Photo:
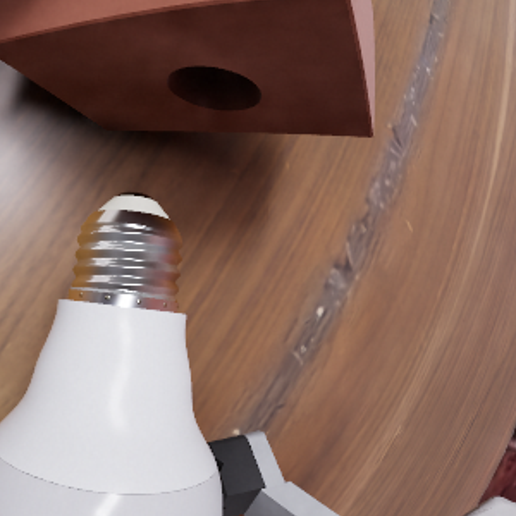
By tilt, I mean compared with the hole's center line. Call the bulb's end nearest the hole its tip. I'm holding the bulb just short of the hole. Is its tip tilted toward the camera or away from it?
Away from the camera.
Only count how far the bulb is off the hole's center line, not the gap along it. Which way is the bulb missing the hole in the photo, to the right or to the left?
It's missing it to the left.
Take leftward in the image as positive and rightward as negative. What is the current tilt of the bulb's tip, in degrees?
6.5°
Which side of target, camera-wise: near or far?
Near.
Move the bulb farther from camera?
Yes
